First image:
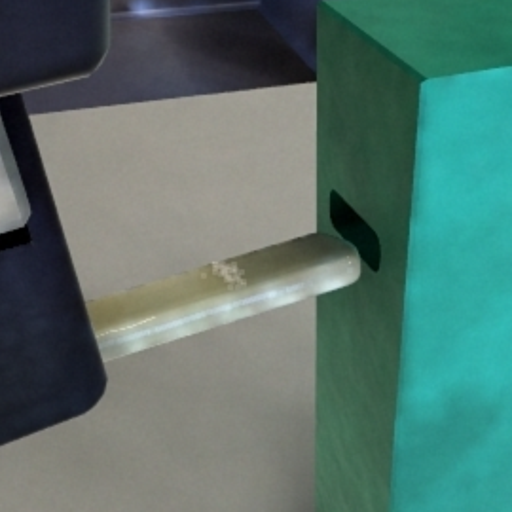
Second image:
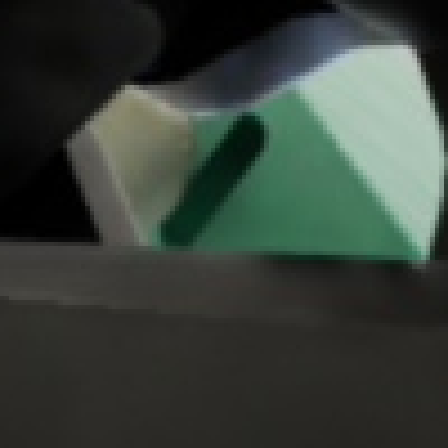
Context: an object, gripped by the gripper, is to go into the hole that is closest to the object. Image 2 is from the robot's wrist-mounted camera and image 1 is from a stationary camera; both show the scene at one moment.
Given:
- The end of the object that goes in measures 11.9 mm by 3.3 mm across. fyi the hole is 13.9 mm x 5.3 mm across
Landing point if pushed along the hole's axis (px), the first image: (362,248)
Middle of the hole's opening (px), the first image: (353,230)
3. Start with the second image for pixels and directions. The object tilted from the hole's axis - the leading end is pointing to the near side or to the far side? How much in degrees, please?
4° to the near side
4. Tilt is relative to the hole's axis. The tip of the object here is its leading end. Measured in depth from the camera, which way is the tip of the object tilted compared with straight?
Toward the camera
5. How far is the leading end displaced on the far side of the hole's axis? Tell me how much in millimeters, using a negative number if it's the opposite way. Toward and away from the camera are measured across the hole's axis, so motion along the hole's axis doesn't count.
2
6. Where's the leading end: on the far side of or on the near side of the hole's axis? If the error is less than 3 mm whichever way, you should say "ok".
ok
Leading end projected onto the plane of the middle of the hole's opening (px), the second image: (191,198)
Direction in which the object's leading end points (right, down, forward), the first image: [0.87, -0.33, 0.36]
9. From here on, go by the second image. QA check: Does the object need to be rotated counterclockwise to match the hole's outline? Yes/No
No
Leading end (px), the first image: (352,250)
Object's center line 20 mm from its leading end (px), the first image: (192,300)
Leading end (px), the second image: (179,191)
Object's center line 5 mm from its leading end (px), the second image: (132,165)
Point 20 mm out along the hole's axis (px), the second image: (27,78)
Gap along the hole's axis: 1 mm
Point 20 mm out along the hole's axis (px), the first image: (193,265)
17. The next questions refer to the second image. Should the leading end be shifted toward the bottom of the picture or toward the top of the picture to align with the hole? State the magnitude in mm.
2 mm up
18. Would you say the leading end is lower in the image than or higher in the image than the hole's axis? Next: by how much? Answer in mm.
2 mm lower
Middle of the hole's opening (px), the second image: (212,183)
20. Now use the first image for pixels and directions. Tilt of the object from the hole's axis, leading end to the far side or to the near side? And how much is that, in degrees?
1° to the near side
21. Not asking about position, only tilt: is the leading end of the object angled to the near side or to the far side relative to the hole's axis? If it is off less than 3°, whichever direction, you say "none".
none
